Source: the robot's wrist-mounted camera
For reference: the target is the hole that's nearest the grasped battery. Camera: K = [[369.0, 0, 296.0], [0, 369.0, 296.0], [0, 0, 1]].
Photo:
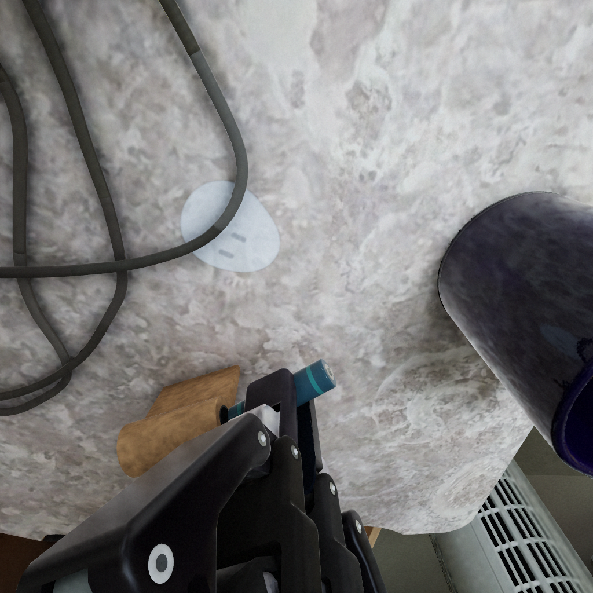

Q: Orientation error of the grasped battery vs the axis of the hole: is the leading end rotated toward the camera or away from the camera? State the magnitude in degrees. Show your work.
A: If it were straight, the grasped battery would be seen about 71° from end-on
It's seen about 62° from end-on
Its tail end leans 71 - 62 = 9° toward the camera, so its leading end points away from the camera
=> away, 9 degrees
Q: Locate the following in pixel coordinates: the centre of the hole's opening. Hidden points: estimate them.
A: (226, 422)
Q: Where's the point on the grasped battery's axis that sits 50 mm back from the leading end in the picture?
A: (330, 371)
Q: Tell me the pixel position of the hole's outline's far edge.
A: (231, 420)
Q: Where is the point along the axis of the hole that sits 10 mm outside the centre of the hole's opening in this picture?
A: (247, 416)
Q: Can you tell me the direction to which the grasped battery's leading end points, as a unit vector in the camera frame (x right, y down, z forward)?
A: [-0.84, 0.50, 0.20]
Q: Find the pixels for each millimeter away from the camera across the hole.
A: 0.8
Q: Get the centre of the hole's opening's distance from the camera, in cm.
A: 18.4 cm
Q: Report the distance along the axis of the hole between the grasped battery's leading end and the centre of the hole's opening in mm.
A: 5.1 mm
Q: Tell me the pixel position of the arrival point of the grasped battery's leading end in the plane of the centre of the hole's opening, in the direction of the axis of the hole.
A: (225, 424)
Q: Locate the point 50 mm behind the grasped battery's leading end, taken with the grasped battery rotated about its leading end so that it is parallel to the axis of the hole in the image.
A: (341, 391)
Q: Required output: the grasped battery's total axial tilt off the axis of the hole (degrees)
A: 14 degrees
